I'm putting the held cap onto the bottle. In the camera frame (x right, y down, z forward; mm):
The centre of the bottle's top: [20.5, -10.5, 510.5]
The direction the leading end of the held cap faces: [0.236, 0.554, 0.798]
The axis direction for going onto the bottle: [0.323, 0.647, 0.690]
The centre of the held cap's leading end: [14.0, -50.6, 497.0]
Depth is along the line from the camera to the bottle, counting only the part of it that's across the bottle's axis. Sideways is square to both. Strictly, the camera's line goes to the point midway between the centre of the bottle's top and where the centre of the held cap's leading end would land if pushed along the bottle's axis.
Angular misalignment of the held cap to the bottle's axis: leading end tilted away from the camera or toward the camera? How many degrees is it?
away, 9°
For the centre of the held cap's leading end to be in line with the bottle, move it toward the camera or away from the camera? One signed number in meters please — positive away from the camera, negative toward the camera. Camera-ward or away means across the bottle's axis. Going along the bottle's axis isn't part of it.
-0.0178
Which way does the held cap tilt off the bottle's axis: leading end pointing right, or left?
left
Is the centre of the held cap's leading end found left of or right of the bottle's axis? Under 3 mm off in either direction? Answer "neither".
right
